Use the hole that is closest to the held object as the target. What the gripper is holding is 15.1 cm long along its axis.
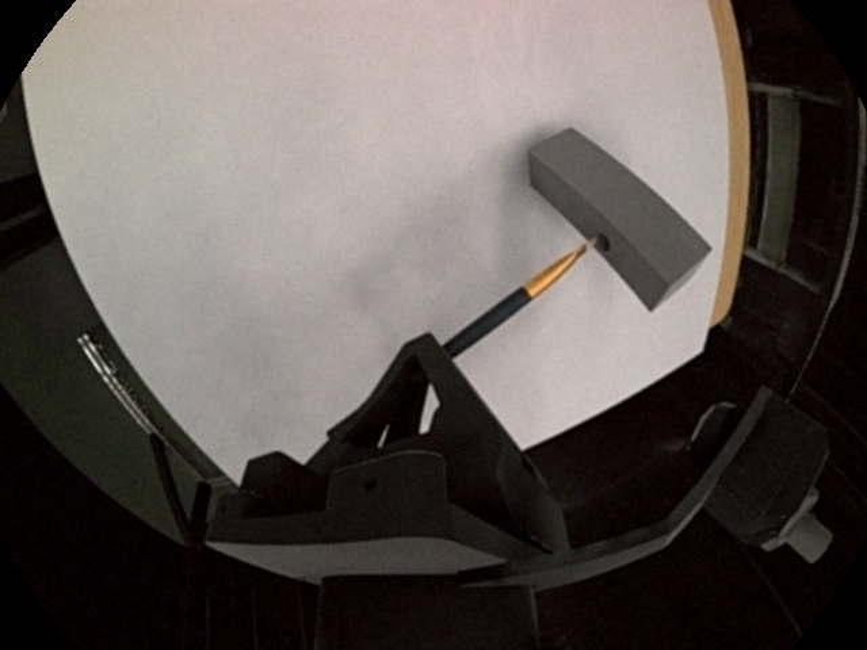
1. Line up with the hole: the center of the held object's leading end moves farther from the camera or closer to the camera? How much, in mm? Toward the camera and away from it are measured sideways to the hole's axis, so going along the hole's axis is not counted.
closer, 0.2 mm
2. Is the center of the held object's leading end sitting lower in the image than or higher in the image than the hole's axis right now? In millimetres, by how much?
higher, 3.1 mm
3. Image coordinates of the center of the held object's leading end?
(597, 238)
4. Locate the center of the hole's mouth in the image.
(603, 242)
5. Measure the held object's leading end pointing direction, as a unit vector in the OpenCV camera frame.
[0.80, -0.59, -0.06]
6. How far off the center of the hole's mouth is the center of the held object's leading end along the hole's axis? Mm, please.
1.7 mm
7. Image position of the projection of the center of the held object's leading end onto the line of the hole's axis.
(600, 244)
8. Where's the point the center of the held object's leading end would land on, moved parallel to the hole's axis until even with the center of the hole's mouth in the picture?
(599, 237)
